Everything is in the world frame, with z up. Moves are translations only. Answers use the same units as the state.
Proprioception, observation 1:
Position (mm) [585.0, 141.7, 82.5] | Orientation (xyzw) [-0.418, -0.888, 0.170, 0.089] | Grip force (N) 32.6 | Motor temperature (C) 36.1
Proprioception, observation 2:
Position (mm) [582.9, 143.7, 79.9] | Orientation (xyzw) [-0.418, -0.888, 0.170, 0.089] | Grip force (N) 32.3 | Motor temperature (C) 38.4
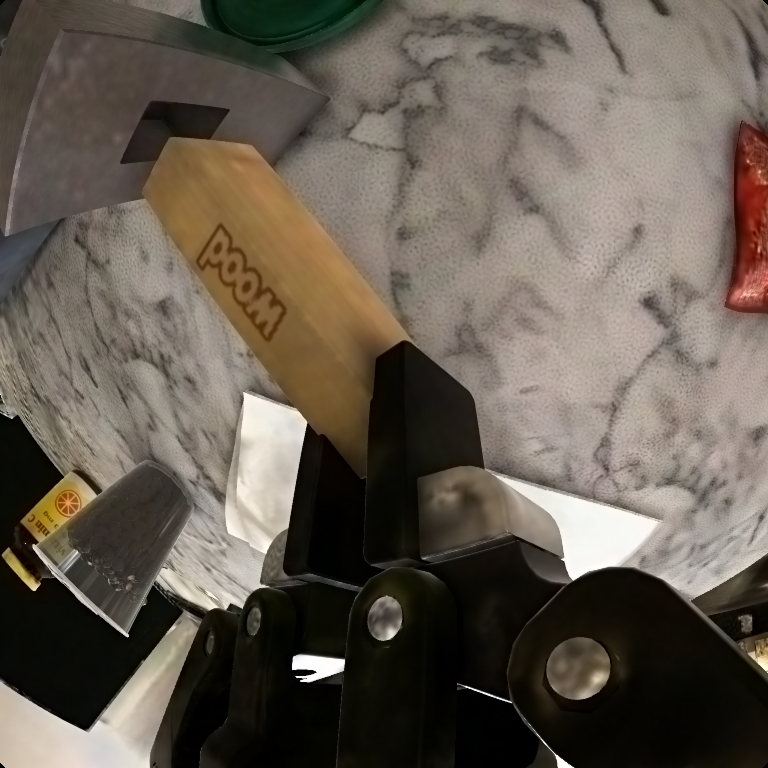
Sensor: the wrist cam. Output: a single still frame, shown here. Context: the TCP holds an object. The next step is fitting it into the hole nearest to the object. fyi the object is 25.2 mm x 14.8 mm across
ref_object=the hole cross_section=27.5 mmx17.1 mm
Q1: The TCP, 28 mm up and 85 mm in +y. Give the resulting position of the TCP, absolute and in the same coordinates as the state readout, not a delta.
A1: [582.9, 228.7, 107.9]
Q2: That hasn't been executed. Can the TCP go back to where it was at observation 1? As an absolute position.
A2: [585.0, 141.7, 82.5]
